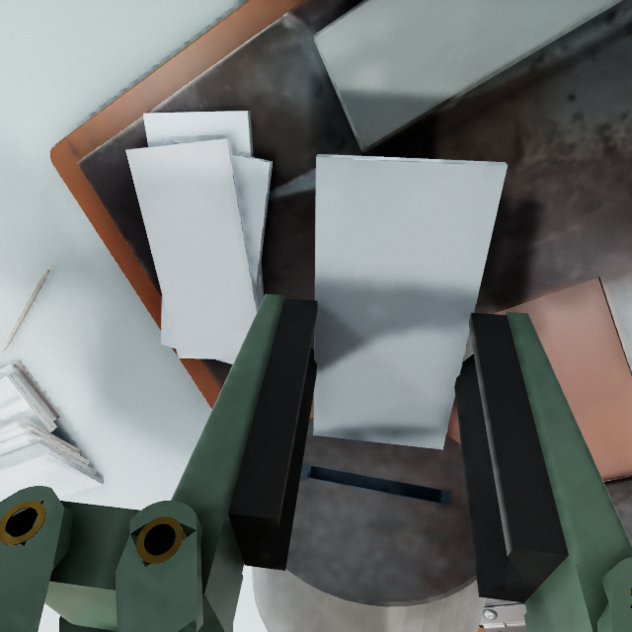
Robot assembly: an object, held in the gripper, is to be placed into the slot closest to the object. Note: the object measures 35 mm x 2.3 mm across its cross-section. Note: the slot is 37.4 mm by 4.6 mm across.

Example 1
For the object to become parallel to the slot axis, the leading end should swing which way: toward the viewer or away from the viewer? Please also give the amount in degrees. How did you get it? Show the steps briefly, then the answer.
If it were straight, the object would be seen about 51° from end-on
It's seen about 43° from end-on
Its tail end leans 51 - 43 = 8° toward the viewer, so its leading end points away from the viewer
Final answer: toward, 8°
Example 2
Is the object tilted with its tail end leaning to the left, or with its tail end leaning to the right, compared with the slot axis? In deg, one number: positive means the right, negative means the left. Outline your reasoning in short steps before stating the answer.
Leading end at [377, 439]
50 mm back along its center line: [395, 277]
If it were straight, that would be at [394, 265]
The difference has a component of 2.7 px to the right
At about 4.55 px/mm, that's 2.7 / 4.55 = 0.6 mm
Its tail end leans asin(0.6 / 50) = 1° that way, so its leading end points to the left
Final answer: 1
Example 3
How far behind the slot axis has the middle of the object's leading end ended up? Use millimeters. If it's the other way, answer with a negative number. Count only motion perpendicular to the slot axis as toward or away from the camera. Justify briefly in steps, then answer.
Leading end at [377, 439], slot at [373, 483]
Gap along the axis ≈ 13.7 mm
Pushed straight in, it lands at [373, 477]
Its miss has a component of 5.8 px away from the viewer
Scale that way ≈ 2.56 px/mm
Offset = 5.8 / 2.56 = 2.3 mm
Final answer: 2.3
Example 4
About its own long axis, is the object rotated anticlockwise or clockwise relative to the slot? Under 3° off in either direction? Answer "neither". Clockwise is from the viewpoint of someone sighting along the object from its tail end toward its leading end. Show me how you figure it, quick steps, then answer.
Across its leading end, its midline runs from [314, 432] to [442, 446]
Matched to the slot, that would run from [315, 428] to [442, 451]
So it's rolled about 6° anticlockwise
Final answer: anticlockwise
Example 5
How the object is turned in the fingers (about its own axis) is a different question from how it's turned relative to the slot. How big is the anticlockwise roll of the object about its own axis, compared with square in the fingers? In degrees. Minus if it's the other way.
-1
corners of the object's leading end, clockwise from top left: [315, 429], [441, 443], [442, 450], [313, 435]
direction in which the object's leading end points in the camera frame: [-0.01, 0.84, 0.54]
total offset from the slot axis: 2.3 mm
